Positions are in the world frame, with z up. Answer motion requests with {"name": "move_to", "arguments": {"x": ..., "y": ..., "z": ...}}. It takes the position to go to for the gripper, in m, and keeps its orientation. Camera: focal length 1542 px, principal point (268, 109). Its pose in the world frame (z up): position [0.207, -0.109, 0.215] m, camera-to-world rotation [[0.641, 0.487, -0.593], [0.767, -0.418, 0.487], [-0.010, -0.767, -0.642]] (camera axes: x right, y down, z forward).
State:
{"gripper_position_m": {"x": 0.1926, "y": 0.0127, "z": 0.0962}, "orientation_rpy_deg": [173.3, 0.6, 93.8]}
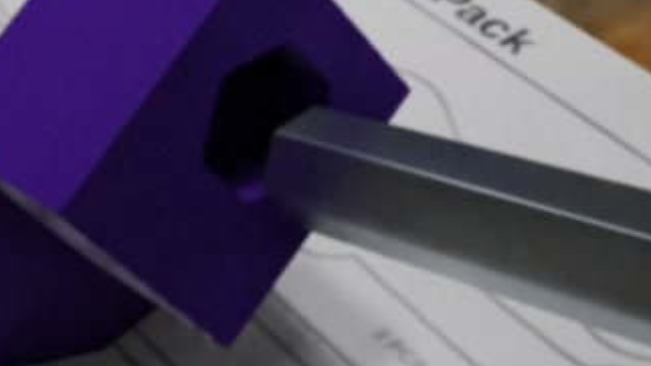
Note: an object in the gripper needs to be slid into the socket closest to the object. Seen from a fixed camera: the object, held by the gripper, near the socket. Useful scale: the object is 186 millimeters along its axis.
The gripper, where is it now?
{"x": 0.1926, "y": 0.0127, "z": 0.0962}
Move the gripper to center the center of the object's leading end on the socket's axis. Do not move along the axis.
{"name": "move_to", "arguments": {"x": 0.1909, "y": 0.0109, "z": 0.1027}}
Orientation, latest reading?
[173.3, 0.6, 93.8]
